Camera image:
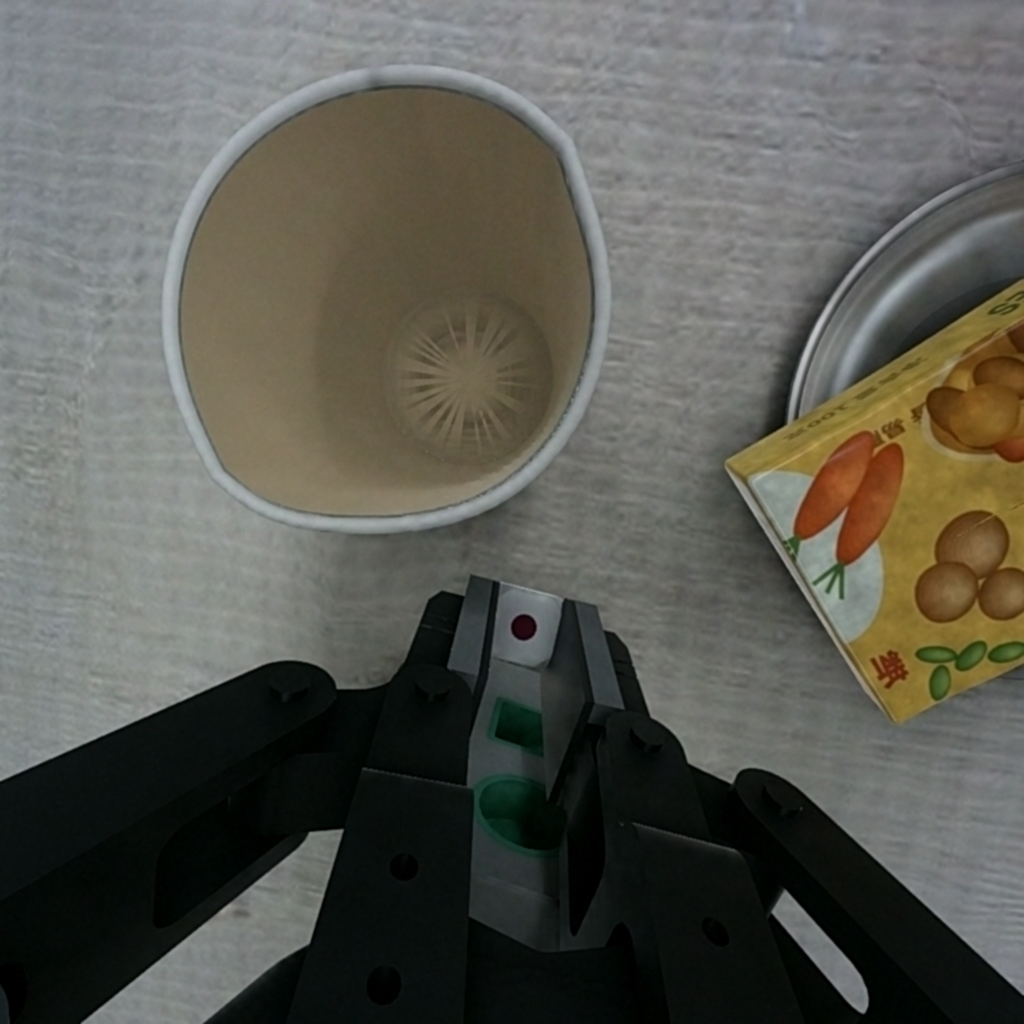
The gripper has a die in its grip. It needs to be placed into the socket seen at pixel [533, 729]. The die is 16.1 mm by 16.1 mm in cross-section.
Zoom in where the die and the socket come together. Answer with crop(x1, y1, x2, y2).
crop(310, 530, 670, 890)
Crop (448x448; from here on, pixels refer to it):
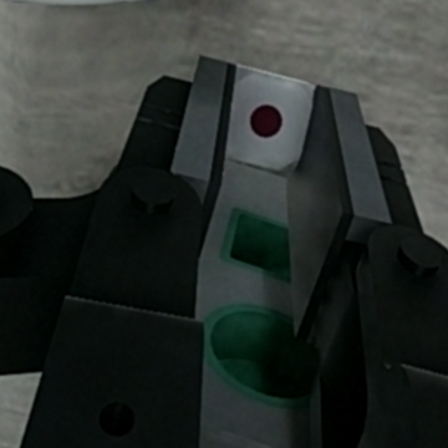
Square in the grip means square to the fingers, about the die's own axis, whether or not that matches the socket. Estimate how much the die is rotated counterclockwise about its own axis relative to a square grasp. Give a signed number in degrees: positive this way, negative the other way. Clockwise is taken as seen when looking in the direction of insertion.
1
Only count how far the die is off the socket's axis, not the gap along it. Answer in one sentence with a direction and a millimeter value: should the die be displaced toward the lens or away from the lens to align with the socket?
It should be displaced 15.9 mm away from the lens.
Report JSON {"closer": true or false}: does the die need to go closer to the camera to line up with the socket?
{"closer": false}
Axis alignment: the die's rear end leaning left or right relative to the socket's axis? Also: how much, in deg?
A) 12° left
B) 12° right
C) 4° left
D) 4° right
C
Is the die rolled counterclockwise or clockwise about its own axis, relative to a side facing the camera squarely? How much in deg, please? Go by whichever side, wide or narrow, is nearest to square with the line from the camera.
counterclockwise, 8°
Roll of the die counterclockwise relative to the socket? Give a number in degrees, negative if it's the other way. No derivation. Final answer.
8
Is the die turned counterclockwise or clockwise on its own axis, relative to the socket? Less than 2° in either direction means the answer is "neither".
counterclockwise
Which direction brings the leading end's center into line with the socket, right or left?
right
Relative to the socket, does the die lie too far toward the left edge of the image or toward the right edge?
It lies too far toward the left edge.
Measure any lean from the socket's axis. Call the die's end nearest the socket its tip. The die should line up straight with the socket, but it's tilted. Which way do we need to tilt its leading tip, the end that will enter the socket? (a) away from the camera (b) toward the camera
a
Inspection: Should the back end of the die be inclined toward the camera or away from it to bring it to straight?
The back end should be inclined 13° toward the camera.
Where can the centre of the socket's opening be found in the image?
(278, 248)
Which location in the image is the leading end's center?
(250, 158)
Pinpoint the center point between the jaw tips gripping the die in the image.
(262, 140)
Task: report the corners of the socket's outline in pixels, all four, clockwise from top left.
(239, 212), (321, 239), (322, 288), (228, 257)
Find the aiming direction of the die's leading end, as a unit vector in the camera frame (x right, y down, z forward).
[-0.25, 0.96, -0.10]
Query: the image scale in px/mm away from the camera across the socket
2.4
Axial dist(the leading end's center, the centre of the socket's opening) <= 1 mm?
no
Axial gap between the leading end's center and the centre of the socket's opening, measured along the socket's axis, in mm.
23.2 mm
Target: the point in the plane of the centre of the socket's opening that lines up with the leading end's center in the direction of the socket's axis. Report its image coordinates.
(215, 269)
